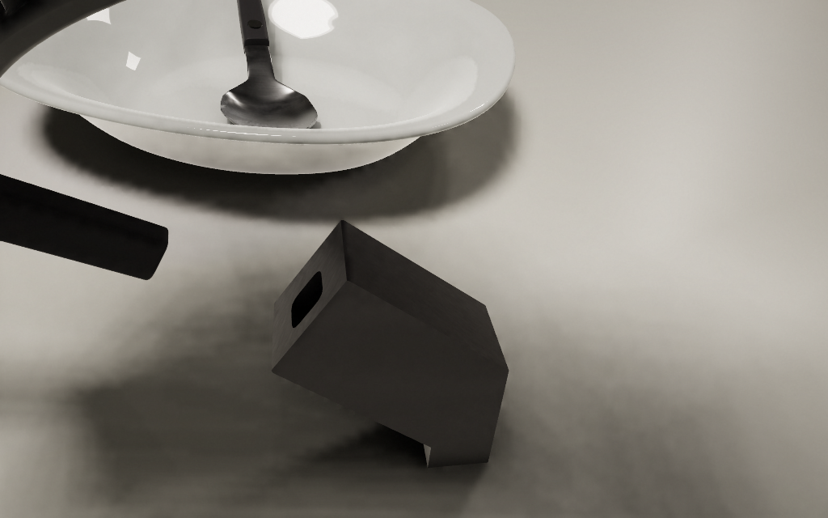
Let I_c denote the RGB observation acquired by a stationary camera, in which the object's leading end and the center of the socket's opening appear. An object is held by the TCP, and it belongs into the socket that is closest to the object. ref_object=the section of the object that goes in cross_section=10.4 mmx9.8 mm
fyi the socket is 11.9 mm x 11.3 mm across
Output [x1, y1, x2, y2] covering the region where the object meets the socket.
[0, 18, 500, 518]
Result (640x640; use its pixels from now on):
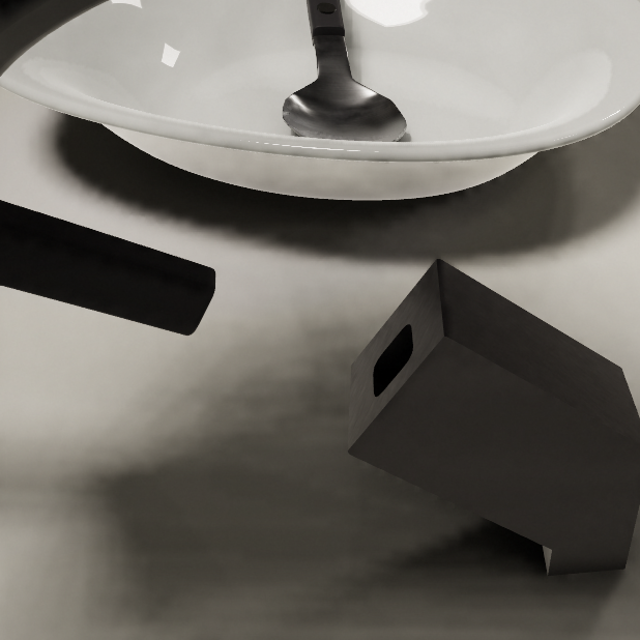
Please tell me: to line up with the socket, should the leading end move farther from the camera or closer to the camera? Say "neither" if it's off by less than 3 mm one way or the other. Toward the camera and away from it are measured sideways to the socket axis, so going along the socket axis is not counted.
neither
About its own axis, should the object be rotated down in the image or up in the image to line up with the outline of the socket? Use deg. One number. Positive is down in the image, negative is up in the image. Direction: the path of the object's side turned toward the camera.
+4
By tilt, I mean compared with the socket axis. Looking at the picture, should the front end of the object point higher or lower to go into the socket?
lower
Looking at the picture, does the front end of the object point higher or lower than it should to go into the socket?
higher
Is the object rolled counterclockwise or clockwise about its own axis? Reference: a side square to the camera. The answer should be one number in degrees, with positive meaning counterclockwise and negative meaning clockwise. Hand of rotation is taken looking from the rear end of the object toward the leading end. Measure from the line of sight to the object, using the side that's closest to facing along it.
-30
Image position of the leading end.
(206, 304)
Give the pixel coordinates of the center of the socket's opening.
(392, 359)
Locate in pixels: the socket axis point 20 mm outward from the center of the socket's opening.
(288, 304)
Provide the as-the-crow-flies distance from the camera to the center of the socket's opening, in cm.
16.3 cm
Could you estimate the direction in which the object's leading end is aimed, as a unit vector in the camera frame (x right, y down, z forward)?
[0.85, 0.30, 0.43]
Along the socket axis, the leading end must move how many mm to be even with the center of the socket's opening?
31.2 mm
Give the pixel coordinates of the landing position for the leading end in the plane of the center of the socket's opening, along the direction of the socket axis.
(377, 392)
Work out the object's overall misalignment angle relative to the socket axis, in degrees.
11°
